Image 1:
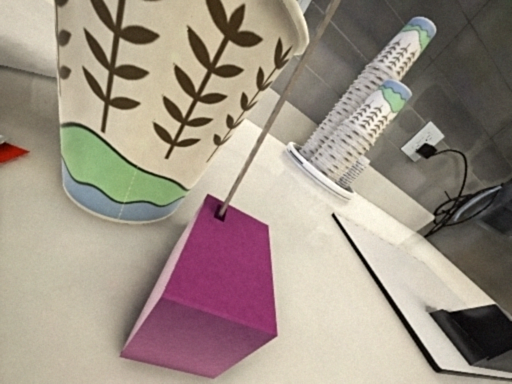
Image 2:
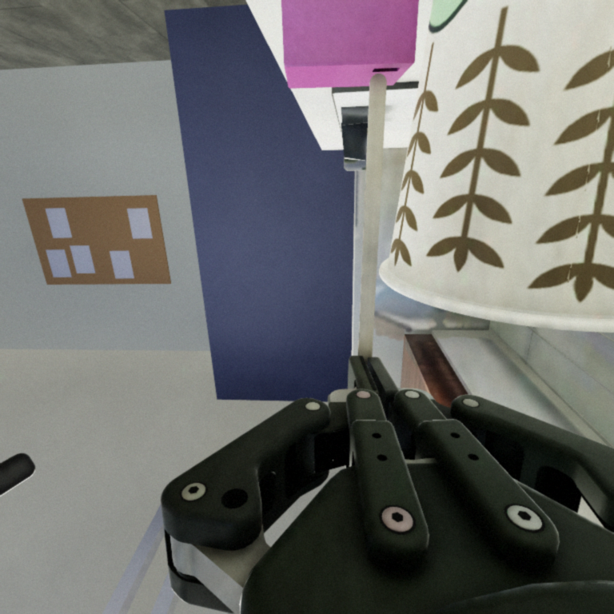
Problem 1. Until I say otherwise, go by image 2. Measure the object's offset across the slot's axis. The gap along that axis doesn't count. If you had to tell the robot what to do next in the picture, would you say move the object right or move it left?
I'd say move it right.

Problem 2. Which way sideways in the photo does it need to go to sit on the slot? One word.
right

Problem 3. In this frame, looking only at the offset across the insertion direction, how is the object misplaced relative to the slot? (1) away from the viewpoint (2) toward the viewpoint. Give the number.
2

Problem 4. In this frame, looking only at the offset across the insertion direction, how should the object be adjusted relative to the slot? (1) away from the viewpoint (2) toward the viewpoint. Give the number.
1

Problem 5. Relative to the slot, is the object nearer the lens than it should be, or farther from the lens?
Nearer

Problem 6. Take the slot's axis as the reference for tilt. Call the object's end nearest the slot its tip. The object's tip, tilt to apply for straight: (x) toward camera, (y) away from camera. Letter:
x

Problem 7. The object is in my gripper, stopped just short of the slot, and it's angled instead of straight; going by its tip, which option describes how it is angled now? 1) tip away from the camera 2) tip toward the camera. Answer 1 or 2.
1
